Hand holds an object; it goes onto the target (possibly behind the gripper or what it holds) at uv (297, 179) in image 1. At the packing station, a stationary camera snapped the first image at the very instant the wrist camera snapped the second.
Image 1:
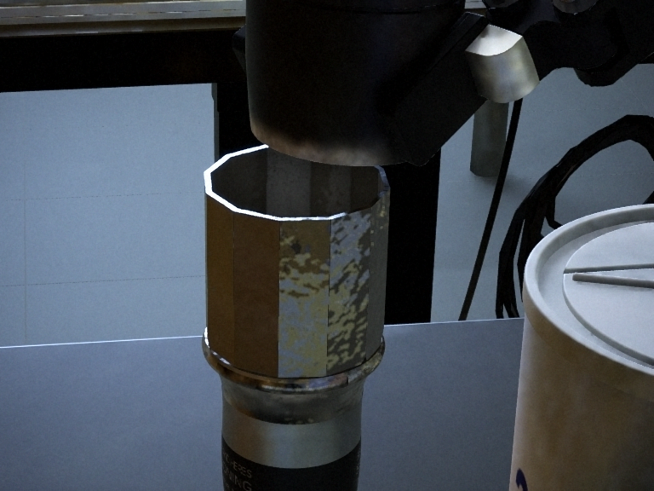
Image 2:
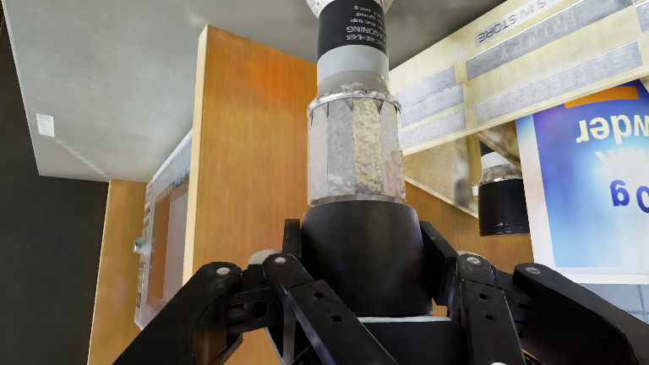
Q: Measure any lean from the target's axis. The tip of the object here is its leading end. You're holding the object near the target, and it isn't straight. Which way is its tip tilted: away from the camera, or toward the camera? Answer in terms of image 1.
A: toward

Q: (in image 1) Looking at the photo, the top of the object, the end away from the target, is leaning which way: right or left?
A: right

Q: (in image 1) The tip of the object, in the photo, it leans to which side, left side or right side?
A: left

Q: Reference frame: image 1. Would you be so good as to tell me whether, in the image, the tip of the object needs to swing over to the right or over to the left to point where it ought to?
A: It needs to swing 2° over to the right.

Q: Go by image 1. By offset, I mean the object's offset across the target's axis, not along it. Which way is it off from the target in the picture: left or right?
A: Right

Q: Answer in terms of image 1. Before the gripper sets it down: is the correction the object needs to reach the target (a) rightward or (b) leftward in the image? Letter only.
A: b

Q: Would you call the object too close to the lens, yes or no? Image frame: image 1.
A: No

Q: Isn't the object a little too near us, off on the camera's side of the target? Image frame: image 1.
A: No
